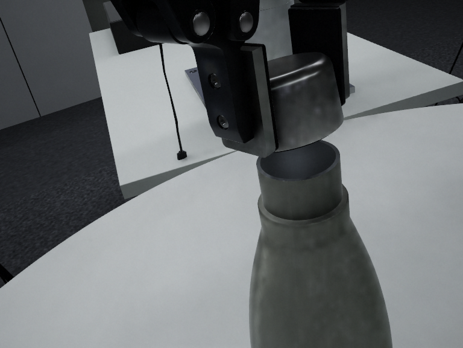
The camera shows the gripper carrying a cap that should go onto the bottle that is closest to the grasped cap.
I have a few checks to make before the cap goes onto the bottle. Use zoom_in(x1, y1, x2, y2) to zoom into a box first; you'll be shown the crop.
zoom_in(200, 40, 410, 250)
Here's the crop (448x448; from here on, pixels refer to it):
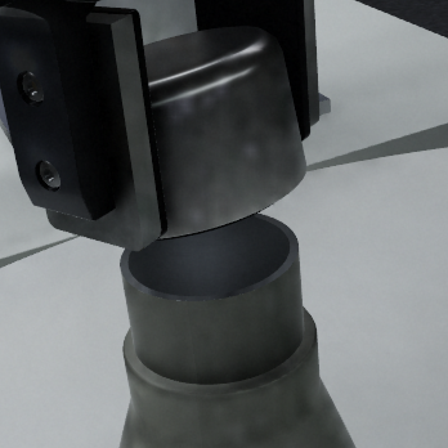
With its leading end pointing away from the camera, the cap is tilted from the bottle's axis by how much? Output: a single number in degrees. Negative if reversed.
-8
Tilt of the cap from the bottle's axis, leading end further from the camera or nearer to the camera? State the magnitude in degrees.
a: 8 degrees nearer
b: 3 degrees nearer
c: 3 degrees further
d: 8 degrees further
a
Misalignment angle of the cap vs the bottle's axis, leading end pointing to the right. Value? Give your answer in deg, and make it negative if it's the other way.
7
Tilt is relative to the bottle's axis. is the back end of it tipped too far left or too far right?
left
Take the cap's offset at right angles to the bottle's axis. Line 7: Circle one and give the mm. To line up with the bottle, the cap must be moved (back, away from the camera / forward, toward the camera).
Forward, toward the camera, 2.8 mm
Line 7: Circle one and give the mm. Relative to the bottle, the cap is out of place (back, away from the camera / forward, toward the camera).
Back, away from the camera, 2.8 mm
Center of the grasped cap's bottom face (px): [197, 200]
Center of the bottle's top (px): [207, 251]
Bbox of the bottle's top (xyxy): [119, 209, 299, 300]
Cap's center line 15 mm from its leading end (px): [176, 120]
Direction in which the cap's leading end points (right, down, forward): [0.29, 0.89, 0.36]
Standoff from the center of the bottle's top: 9.2 mm
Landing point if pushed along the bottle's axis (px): [203, 244]
